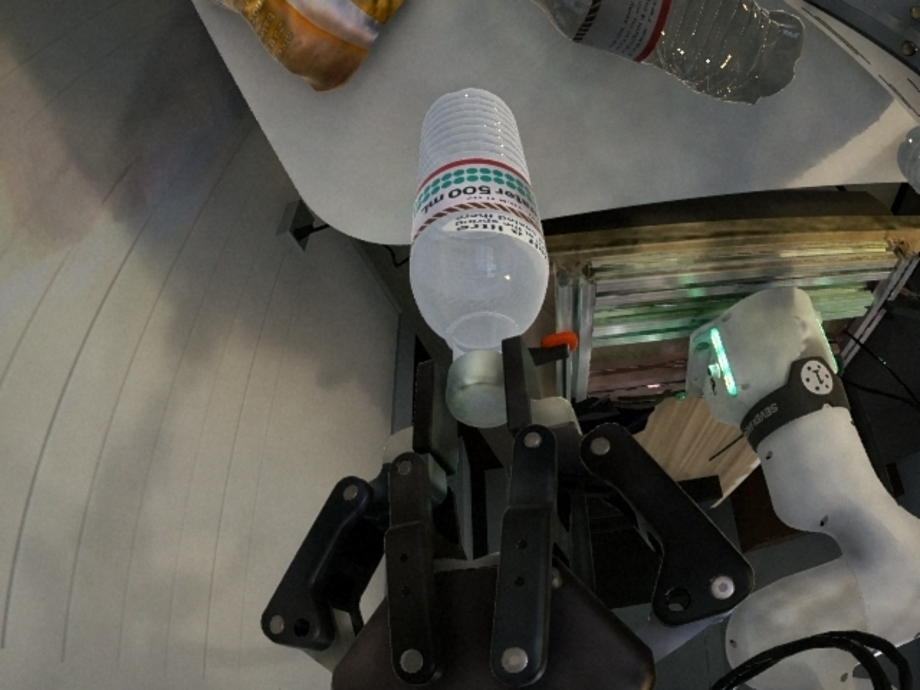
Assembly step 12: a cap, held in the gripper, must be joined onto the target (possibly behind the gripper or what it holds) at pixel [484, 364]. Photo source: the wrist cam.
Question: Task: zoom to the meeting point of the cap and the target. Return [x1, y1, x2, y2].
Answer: [400, 300, 550, 450]
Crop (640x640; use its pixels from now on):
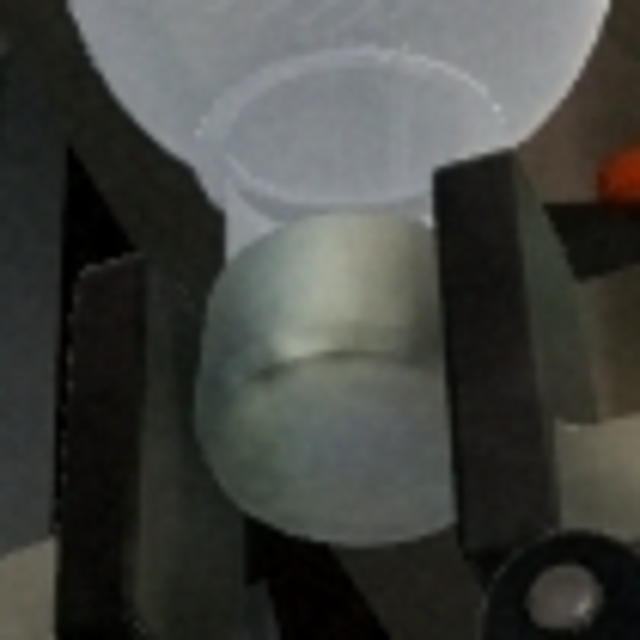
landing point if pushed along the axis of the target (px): (356, 239)
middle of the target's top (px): (358, 274)
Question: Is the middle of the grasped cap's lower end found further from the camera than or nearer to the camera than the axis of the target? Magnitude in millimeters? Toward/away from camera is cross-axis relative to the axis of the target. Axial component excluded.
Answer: nearer, 5.7 mm
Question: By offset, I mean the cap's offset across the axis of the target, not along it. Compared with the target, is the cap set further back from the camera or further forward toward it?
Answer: Further forward
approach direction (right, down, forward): [-0.02, -0.81, 0.58]
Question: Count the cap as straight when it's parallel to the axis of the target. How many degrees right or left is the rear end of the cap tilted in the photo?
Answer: 4° left.
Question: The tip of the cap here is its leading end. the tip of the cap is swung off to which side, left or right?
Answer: right
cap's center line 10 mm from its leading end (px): (358, 415)
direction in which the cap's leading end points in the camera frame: [0.06, -0.67, 0.74]
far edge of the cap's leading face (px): (365, 433)
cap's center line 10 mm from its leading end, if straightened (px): (367, 431)
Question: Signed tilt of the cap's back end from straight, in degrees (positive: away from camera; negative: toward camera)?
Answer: -13°
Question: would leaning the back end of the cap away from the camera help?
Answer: yes
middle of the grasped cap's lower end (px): (361, 328)
